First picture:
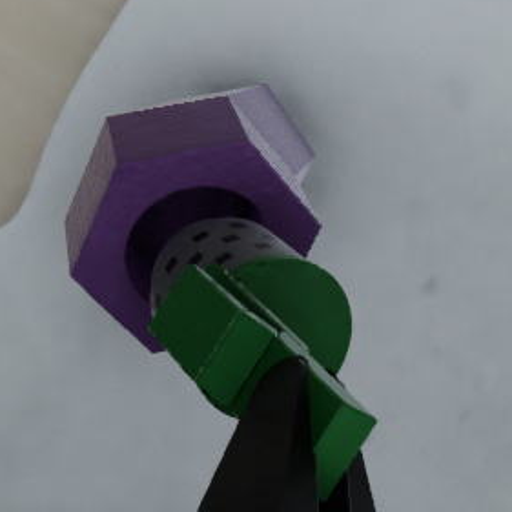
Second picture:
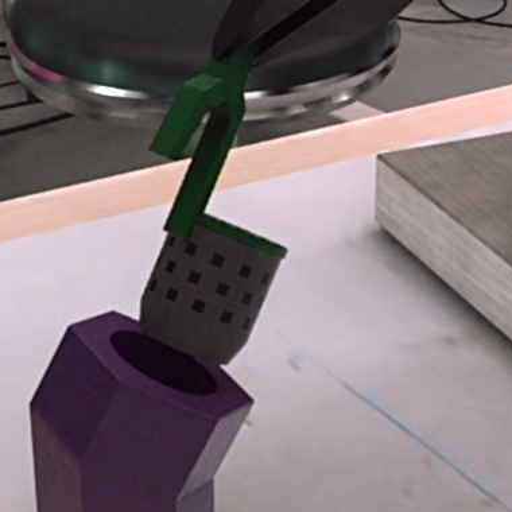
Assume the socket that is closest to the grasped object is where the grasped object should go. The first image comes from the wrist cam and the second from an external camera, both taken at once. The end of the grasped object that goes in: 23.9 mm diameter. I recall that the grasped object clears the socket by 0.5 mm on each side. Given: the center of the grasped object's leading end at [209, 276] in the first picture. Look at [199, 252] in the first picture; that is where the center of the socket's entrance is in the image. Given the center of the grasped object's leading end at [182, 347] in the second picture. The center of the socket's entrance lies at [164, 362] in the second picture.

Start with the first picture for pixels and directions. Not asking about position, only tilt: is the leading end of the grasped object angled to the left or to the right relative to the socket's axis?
Left

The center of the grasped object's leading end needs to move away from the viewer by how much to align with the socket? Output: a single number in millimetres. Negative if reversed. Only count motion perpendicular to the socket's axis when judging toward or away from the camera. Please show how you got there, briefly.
The first picture: leading end at [209, 276], socket at [199, 252]
The second picture: leading end at [182, 347], socket at [164, 362]
Let g be the gap along the axis, d the offset away from the first picture's camera, and s the offset to the right in the first picture
s ≈ 0.4 mm
In the first picture it looks 4.2 mm out along the axis: 0.53 g + 0.85 d = 4.2
In the second picture it looks 4.6 mm out along the axis: 0.94 g - 0.04 d + 0.33 s = 4.6
Solving: g = 4.8 mm, d = 1.9 mm
=> -1.9

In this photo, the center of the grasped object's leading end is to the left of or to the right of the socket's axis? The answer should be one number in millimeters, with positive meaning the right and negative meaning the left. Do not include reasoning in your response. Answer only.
0.4

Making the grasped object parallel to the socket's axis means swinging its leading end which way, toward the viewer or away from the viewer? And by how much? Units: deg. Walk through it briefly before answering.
Leading end at [209, 276]
50 mm back along its center line: [346, 414]
If it were straight, that would be at [276, 485]
The difference has a component of 35.7 px toward the viewer
At about 6.05 px/mm, that's 35.7 / 6.05 = 5.9 mm
Its back end leans asin(5.9 / 50) = 7° that way, so its leading end points away from the viewer
=> Toward, 7°
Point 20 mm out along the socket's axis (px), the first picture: [220, 318]
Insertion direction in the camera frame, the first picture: [-0.23, -0.43, 0.87]
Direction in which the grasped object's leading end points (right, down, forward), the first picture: [-0.40, -0.25, 0.88]
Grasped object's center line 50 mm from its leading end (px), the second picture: [275, 124]
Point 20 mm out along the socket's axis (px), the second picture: [206, 281]
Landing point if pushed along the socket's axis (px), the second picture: [172, 366]
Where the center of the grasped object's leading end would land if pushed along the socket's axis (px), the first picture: [204, 261]

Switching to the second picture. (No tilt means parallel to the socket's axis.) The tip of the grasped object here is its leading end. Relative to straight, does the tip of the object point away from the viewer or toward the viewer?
toward

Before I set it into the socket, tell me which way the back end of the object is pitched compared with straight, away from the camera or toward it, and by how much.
Away from the camera by 13°
